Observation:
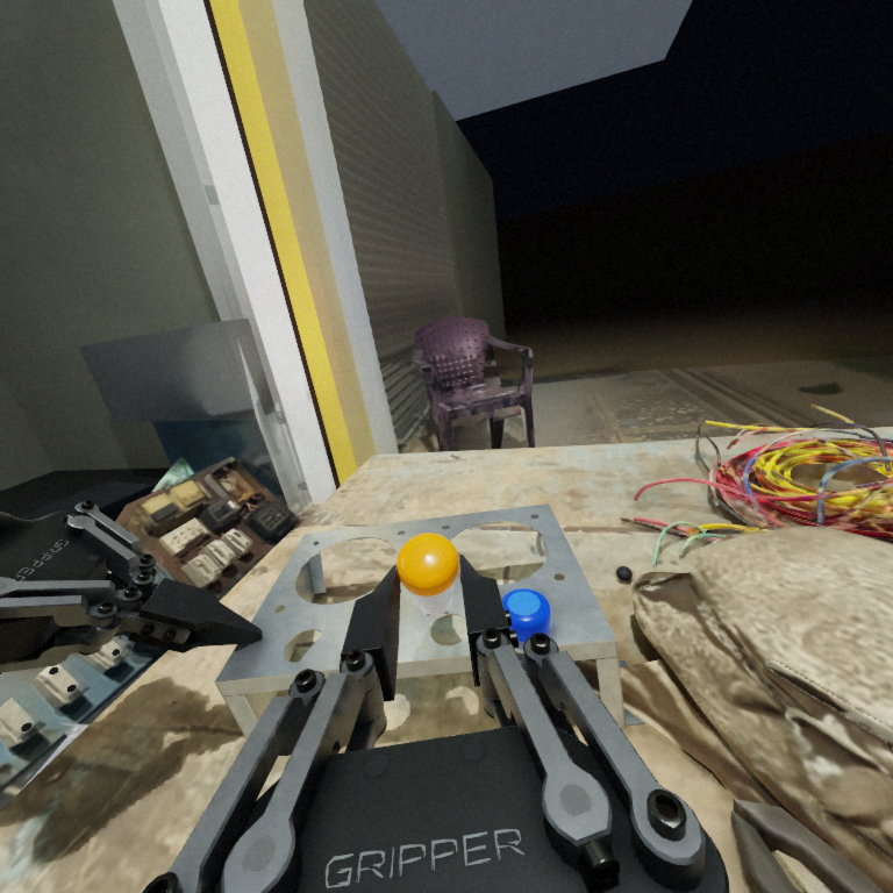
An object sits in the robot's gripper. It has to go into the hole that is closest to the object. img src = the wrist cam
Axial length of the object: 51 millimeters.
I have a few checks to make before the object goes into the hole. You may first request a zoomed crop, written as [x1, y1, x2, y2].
[350, 500, 540, 690]
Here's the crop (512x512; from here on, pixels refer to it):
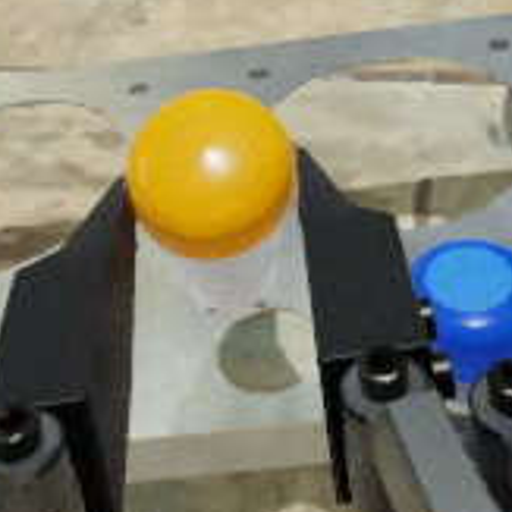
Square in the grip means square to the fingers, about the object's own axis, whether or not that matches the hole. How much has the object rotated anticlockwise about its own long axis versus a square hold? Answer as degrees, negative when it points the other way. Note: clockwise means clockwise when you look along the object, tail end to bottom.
-2
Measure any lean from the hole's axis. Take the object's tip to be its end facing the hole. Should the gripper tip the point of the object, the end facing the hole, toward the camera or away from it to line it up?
Toward the camera
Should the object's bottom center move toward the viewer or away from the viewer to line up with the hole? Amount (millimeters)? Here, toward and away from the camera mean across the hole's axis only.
Away, 0.3 mm
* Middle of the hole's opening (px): (270, 348)
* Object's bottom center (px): (235, 283)
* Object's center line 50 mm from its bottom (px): (206, 151)
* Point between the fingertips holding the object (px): (211, 166)
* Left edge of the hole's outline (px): (217, 361)
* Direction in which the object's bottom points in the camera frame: [0.08, 0.71, 0.70]
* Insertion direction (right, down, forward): [0.14, 0.92, 0.35]
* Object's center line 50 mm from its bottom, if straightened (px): (192, 62)
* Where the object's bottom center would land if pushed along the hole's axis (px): (249, 354)
